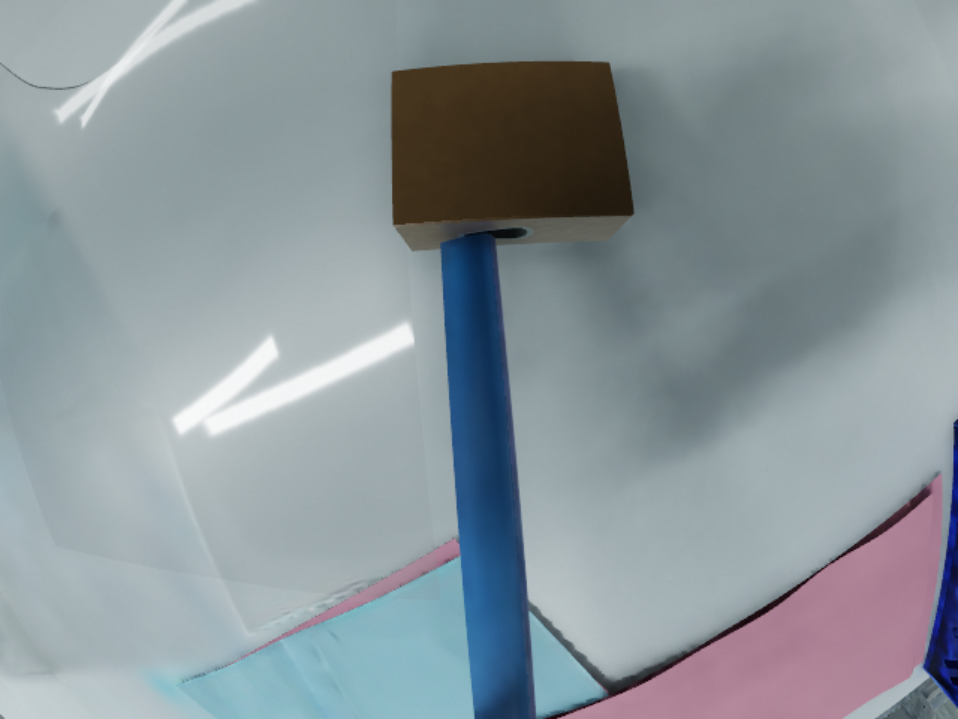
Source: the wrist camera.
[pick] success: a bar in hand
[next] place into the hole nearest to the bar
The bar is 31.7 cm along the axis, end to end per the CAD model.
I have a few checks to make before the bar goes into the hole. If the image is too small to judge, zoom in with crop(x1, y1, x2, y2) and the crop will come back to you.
crop(350, 180, 570, 400)
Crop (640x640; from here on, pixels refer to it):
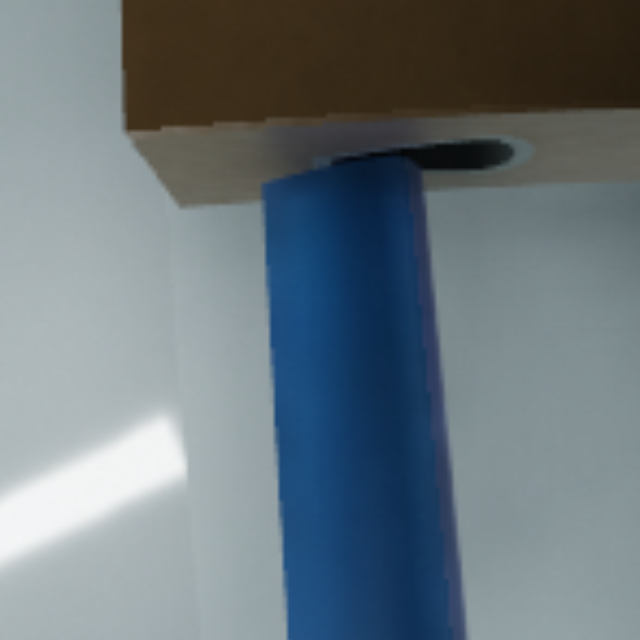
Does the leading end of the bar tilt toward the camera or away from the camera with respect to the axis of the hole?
away
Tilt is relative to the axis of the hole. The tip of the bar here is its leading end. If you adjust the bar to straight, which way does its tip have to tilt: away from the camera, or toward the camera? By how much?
Toward the camera, 15 degrees
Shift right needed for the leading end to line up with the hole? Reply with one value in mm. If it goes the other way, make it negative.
6.7
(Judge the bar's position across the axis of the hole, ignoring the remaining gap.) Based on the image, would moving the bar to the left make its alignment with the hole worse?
Yes
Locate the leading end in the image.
[343, 183]
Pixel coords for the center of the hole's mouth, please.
[423, 158]
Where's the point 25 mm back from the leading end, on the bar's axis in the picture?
[365, 474]
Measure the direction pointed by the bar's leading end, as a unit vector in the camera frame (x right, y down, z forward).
[-0.08, -0.96, 0.27]
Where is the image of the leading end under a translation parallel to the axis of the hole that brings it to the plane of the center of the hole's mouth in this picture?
[341, 160]
